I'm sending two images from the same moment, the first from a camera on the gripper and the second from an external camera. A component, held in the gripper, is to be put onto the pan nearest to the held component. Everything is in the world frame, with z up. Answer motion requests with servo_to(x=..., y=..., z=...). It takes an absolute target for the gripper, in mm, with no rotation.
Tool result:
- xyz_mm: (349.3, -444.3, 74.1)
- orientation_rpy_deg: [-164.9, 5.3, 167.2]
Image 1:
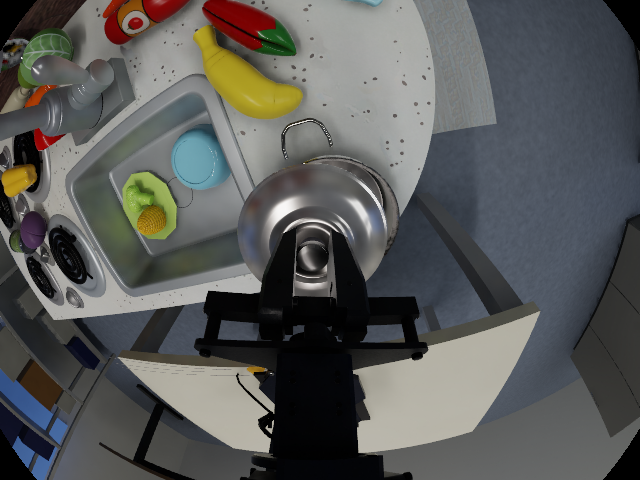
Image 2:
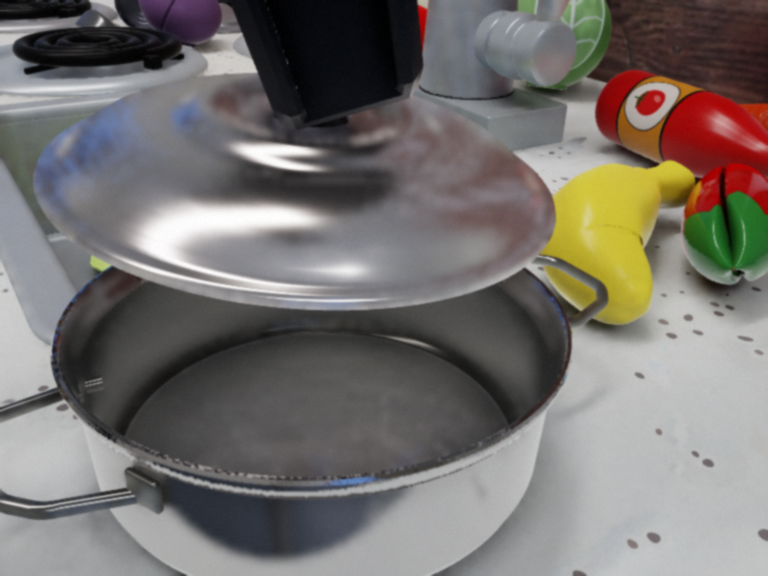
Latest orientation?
[-164.9, 5.3, 167.2]
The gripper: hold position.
servo_to(x=349.3, y=-444.3, z=74.1)
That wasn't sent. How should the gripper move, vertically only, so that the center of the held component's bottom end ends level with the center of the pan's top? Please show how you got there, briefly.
Now at (349.3, -444.3, 74.1)
Move by (0.0, 0.0, -23.0)
x: 349.3 + 0.0 = 349.3
y: -444.3 + 0.0 = -444.3
z: 74.1 - 23.0 = 51.1
So: servo_to(x=349.3, y=-444.3, z=51.1)
